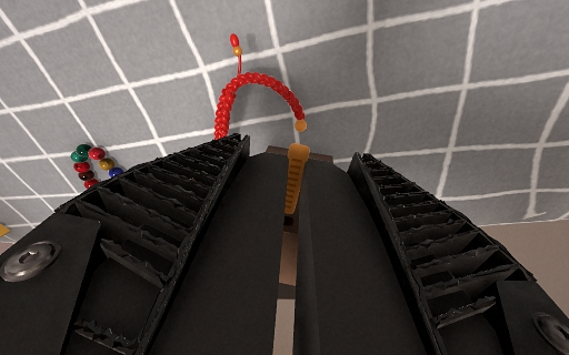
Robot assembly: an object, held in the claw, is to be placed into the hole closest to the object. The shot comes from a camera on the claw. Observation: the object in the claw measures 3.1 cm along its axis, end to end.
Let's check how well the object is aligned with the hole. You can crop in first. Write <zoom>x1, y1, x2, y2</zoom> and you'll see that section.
<zoom>230, 110, 350, 230</zoom>
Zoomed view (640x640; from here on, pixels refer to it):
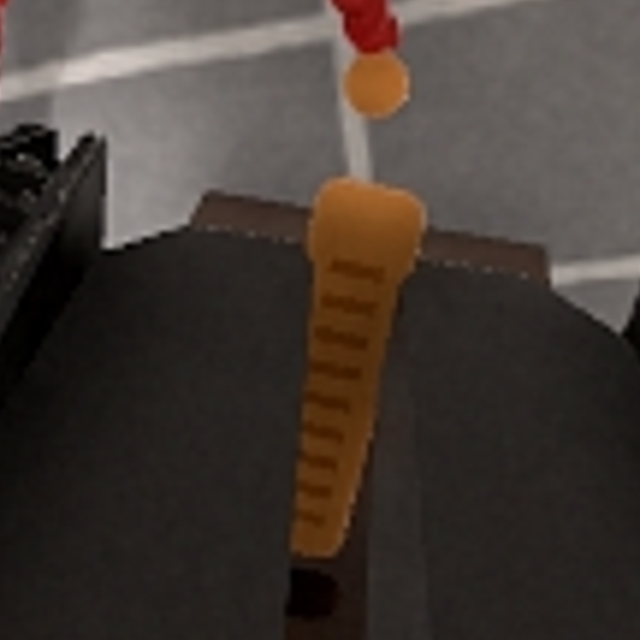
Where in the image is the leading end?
(294, 544)
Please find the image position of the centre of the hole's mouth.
(286, 589)
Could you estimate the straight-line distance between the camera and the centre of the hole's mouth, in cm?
8.8 cm
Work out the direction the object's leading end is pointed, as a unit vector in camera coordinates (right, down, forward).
[-0.17, 0.83, 0.53]
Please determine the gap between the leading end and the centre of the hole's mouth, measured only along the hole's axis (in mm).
2.7
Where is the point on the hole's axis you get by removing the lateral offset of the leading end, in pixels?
(290, 564)
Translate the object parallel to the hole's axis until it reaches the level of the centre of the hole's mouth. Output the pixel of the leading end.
(290, 569)
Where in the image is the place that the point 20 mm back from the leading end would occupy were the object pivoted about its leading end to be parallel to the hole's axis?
(326, 325)
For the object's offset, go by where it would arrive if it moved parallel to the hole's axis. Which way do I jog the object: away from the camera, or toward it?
toward
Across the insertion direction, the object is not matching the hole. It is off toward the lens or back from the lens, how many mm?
Back from the lens, 2.3 mm.
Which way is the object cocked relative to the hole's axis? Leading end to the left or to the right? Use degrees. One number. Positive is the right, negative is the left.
-4
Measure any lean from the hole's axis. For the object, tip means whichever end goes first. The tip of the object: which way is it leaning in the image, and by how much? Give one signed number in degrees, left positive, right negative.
4°
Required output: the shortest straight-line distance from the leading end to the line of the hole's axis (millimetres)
2.3
